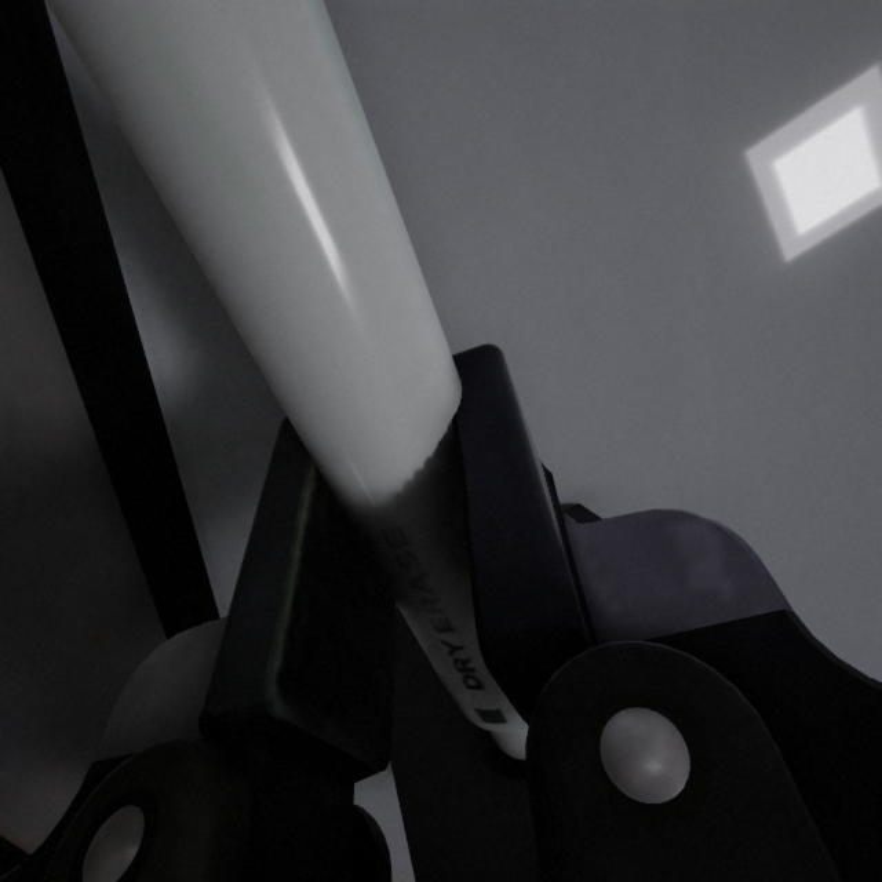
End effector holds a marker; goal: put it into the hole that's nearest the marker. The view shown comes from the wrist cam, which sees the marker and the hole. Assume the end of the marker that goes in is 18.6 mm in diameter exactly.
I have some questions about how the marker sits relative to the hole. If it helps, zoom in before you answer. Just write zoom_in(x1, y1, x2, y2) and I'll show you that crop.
zoom_in(340, 442, 780, 882)
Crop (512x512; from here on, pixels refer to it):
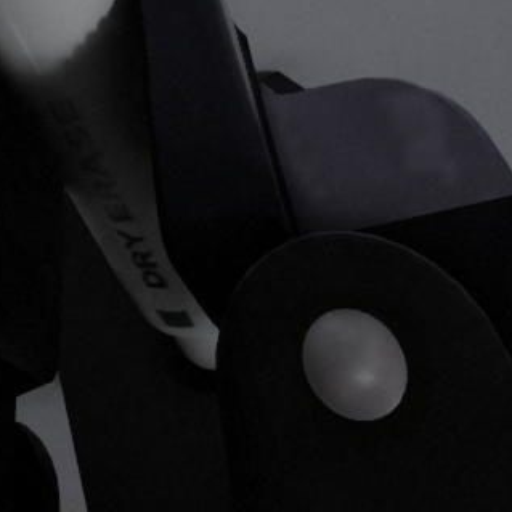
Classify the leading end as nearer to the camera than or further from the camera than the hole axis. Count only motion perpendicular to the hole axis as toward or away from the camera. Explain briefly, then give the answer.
Leading end at [218, 325], hole at [218, 322]
Gap along the axis ≈ 1.3 mm
Pushed straight in, it lands at [221, 330]
Its miss has a component of 9.0 px nearer to the camera
Scale that way ≈ 5.97 px/mm
Offset = 9.0 / 5.97 = 1.5 mm
Final answer: nearer
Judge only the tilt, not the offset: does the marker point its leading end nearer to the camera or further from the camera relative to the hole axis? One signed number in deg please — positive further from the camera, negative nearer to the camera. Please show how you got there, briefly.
If it were straight, the marker would be seen about 39° from end-on
It's seen about 30° from end-on
Its rear end leans 39 - 30 = 9° nearer to the camera, so its leading end points further from the camera
Final answer: +9
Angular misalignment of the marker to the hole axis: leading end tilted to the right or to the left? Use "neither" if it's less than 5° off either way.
neither
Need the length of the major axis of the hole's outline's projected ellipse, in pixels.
136 px
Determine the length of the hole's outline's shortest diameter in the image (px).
121 px
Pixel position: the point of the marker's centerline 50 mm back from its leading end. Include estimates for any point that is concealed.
[102, 78]
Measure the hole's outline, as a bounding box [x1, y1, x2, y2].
[156, 264, 284, 393]
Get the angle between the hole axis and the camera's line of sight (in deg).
39°
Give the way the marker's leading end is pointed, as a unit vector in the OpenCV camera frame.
[0.34, 0.81, 0.47]
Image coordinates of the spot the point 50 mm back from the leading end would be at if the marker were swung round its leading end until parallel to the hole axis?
[79, 55]
